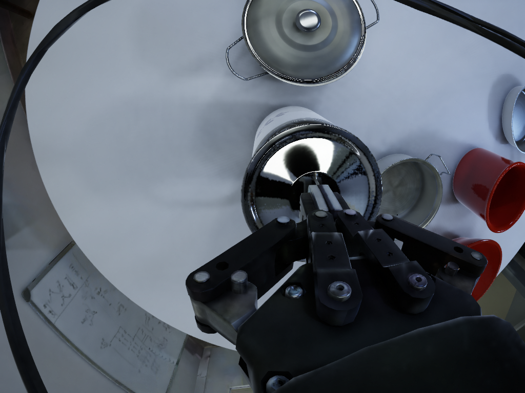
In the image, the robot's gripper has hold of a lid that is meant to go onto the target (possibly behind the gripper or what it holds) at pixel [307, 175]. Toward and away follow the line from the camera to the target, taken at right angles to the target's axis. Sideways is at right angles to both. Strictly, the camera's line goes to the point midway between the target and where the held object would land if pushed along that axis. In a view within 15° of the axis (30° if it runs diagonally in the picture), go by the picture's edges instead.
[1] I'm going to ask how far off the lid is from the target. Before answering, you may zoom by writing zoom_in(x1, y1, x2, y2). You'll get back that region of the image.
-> zoom_in(150, 80, 380, 310)
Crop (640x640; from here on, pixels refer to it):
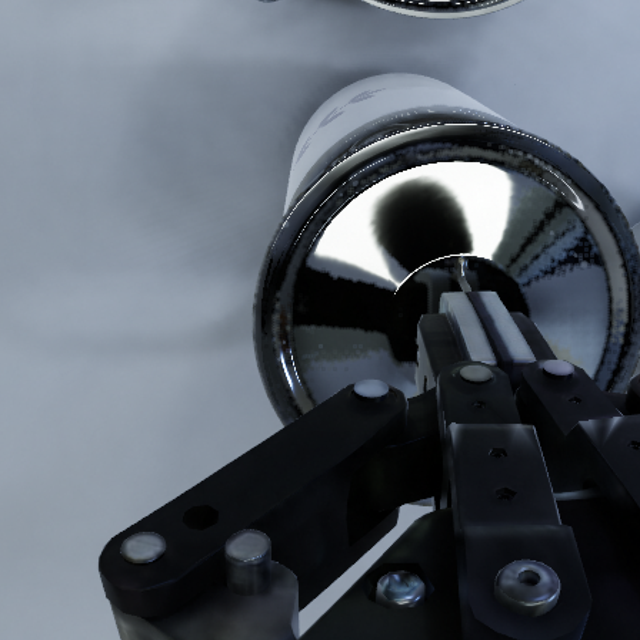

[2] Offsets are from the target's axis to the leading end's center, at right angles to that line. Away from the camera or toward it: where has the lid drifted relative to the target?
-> Away from it

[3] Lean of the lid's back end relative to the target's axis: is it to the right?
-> yes

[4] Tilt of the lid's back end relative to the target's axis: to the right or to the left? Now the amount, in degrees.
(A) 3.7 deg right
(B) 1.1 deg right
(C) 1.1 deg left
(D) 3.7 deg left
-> A

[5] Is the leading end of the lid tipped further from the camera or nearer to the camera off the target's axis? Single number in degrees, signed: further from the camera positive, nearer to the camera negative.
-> 7.5

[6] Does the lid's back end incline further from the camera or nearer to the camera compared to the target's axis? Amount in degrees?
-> nearer, 7.5 deg

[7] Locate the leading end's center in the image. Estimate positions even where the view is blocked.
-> (457, 324)

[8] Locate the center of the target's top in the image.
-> (437, 264)

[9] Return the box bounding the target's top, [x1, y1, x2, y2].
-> [278, 106, 588, 401]

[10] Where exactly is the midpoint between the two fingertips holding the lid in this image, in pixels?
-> (462, 330)

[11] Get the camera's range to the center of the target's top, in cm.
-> 18.6 cm

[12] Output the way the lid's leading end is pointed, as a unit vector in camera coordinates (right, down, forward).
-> [0.01, -0.27, 0.96]

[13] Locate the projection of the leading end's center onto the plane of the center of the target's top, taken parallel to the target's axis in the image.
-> (449, 306)

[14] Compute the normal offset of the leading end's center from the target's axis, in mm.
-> 12 mm
